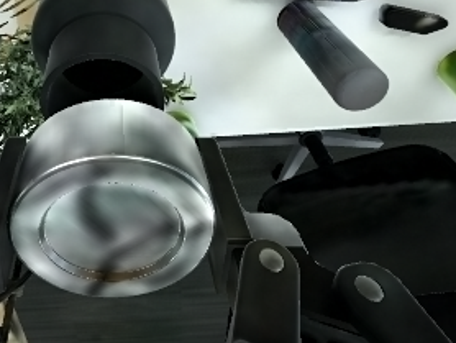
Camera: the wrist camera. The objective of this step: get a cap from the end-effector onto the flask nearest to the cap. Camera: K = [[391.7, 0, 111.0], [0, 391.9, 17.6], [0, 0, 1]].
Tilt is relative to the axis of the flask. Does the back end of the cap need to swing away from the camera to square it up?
Yes

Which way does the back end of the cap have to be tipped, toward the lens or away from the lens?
Away from the lens
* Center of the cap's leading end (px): [111, 170]
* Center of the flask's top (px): [102, 105]
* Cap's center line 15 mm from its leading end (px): [111, 211]
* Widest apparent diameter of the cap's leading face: 178 px
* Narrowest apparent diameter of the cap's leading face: 133 px
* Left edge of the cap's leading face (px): [22, 170]
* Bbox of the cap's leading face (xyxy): [22, 97, 200, 231]
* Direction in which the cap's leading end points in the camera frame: [-0.01, -0.42, 0.91]
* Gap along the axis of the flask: 3.12 cm
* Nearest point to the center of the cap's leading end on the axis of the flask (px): [100, 170]
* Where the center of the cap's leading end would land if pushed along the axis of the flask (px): [110, 105]
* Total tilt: 3°
